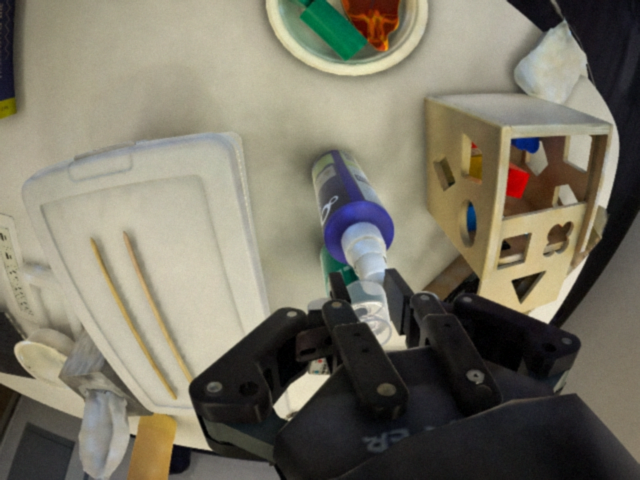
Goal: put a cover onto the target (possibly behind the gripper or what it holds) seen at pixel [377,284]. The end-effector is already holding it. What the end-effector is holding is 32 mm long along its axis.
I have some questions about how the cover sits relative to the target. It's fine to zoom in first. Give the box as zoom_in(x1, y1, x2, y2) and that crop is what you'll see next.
zoom_in(320, 240, 440, 360)
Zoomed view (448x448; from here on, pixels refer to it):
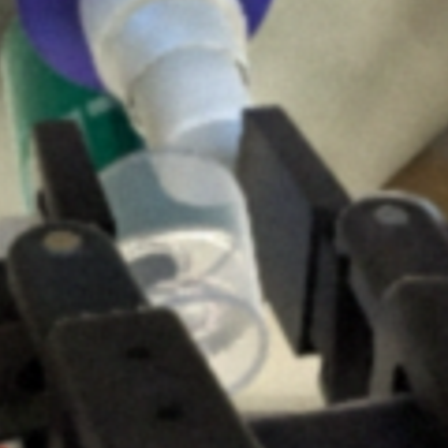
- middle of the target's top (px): (215, 165)
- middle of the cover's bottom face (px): (159, 222)
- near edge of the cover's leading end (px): (135, 150)
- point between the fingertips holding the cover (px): (154, 170)
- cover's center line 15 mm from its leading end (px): (176, 280)
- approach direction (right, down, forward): [-0.09, -0.53, 0.84]
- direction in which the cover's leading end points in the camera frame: [-0.03, -0.37, 0.93]
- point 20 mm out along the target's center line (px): (247, 257)
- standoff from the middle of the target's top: 6 mm
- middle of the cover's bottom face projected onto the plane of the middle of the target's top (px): (152, 194)
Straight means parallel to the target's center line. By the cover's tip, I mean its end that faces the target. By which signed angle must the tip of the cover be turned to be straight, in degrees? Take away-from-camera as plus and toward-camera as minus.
-11°
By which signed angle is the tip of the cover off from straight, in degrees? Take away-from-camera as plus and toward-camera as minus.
+11°
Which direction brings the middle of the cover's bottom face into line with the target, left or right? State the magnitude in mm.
10 mm right
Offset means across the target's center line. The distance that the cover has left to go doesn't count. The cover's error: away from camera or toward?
Away from the camera.
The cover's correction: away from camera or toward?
Toward the camera.
